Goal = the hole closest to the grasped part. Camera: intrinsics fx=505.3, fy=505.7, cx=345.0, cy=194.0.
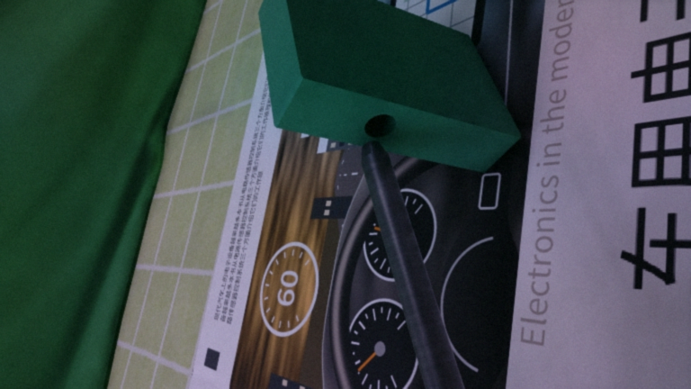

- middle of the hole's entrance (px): [380, 126]
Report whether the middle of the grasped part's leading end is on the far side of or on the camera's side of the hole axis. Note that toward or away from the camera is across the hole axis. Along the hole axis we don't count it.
far side
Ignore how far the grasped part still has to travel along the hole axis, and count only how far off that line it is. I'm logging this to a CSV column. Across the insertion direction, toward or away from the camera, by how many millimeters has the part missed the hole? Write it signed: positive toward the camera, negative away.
-2.5
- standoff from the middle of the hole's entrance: 0.0025 m
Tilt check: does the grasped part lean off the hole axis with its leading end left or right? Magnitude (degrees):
0.9° left
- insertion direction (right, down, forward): [-0.18, -0.80, 0.57]
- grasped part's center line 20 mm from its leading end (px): [396, 229]
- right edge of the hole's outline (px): [395, 121]
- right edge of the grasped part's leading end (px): [382, 143]
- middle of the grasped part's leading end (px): [371, 146]
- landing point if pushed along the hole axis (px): [368, 137]
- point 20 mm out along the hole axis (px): [404, 203]
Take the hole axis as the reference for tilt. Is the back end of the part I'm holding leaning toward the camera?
No.
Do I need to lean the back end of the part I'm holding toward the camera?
Yes.
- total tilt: 4.6°
